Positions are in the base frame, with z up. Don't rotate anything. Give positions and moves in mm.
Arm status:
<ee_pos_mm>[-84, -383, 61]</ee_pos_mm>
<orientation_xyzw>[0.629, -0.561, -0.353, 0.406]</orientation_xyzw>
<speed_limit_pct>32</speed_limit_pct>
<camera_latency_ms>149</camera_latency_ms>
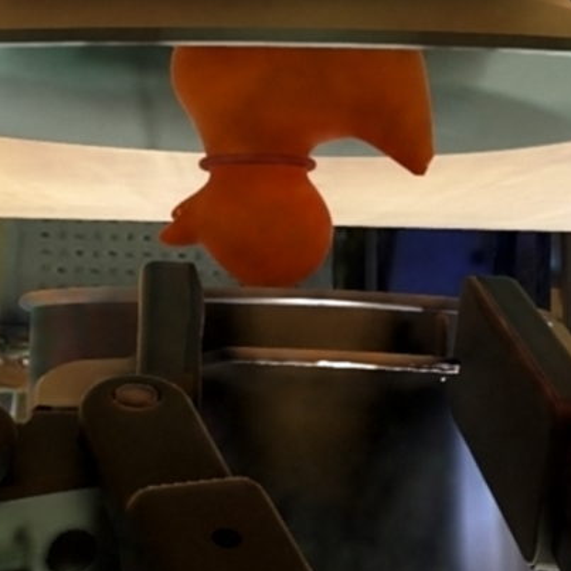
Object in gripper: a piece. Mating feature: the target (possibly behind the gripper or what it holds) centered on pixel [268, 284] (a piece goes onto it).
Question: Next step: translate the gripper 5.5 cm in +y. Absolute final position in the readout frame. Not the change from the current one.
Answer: [-84, -328, 61]
